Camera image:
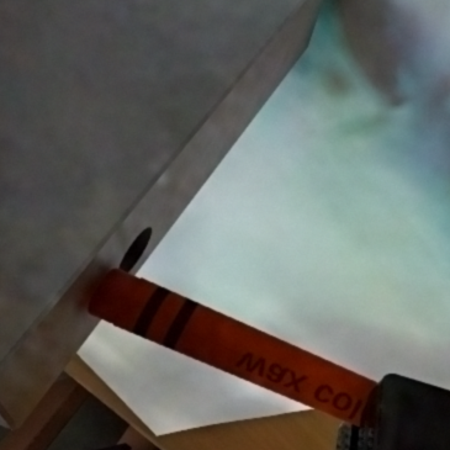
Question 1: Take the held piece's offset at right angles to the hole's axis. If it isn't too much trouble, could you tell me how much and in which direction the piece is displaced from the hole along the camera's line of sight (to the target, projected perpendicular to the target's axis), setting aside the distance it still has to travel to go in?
7 mm toward the camera
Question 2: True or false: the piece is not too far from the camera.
True
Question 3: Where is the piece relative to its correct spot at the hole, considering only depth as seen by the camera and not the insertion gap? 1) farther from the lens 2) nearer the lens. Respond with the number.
2
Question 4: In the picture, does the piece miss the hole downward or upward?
It misses downward in the picture.
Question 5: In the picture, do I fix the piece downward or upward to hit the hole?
Fix it upward in the picture.
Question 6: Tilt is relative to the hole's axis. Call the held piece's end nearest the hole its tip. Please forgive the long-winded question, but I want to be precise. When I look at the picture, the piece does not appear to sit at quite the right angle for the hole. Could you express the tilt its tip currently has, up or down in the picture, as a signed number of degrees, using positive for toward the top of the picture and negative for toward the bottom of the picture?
-2°
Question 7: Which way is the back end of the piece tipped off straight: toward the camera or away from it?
The back end is tipped away from the camera.
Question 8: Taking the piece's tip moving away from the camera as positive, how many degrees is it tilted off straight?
-2°
